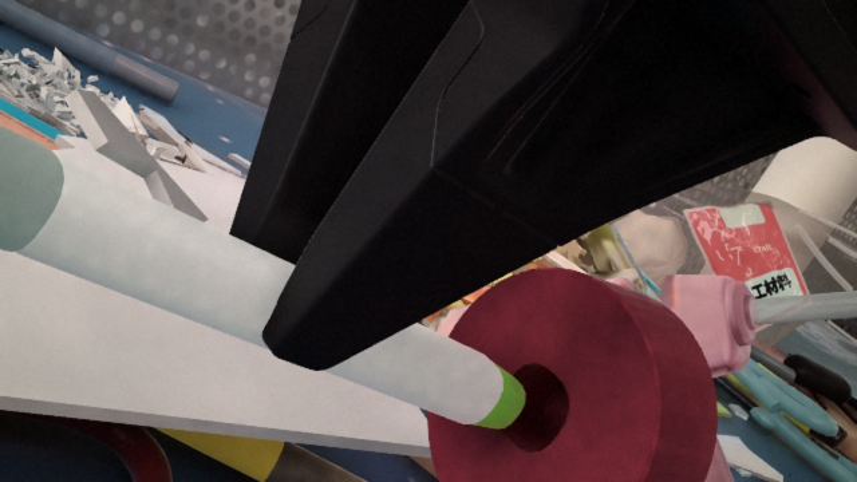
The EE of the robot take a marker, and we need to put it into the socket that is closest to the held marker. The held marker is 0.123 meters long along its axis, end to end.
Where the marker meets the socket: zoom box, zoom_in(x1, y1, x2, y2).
zoom_in(290, 112, 660, 482)
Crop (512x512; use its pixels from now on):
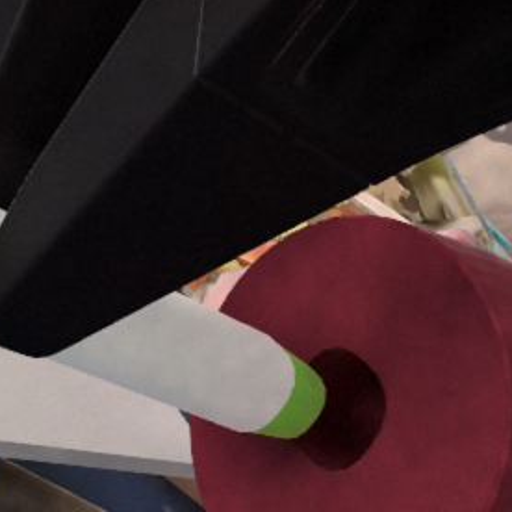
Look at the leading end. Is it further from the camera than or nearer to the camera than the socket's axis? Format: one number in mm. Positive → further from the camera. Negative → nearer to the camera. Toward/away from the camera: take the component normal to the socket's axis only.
4
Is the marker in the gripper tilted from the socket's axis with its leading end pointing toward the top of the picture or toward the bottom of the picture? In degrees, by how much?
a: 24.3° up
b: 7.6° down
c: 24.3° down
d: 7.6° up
b
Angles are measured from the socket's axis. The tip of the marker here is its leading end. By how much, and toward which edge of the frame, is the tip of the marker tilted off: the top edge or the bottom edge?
7.6° toward the bottom edge
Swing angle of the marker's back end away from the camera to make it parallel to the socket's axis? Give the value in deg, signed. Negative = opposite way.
4.2
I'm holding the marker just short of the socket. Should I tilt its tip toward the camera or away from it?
Toward the camera.
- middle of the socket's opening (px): (334, 408)
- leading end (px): (296, 401)
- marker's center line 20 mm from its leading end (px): (203, 361)
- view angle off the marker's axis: 35.1°
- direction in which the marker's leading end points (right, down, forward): [0.59, 0.34, 0.74]
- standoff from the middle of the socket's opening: 3 mm
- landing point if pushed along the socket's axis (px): (310, 403)
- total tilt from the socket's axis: 8.7°
